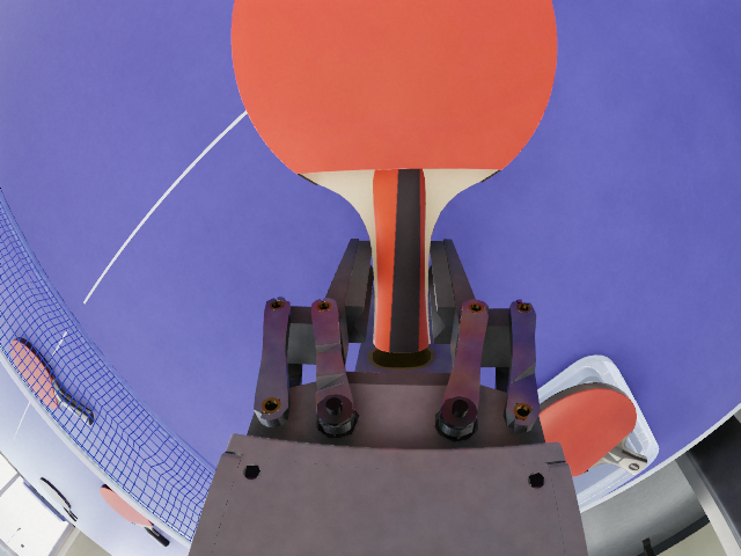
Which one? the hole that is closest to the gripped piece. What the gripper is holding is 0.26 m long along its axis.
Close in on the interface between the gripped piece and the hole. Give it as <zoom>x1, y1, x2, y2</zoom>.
<zoom>250, 120, 520, 390</zoom>
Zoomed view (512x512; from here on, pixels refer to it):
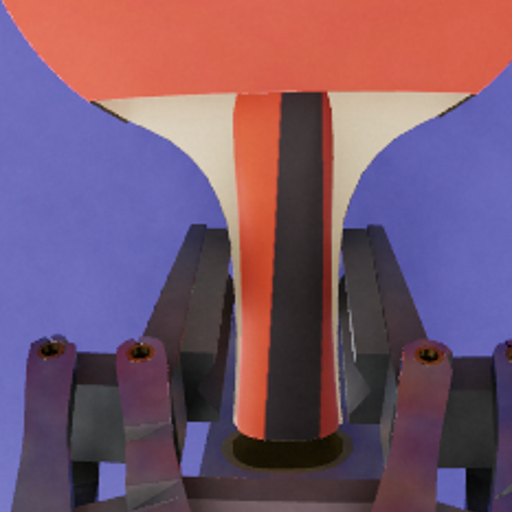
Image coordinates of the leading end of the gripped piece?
(287, 419)
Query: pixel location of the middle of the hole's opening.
(287, 446)
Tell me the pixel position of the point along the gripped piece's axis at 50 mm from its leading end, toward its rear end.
(286, 277)
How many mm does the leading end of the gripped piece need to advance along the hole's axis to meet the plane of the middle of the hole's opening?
10.3 mm
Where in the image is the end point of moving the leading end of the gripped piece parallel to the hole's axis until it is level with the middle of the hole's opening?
(288, 445)
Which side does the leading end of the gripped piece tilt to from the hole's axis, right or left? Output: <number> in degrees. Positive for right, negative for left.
-1
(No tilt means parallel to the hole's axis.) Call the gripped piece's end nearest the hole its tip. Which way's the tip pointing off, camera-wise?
Away from the camera.
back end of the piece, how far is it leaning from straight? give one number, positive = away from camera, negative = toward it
-6°
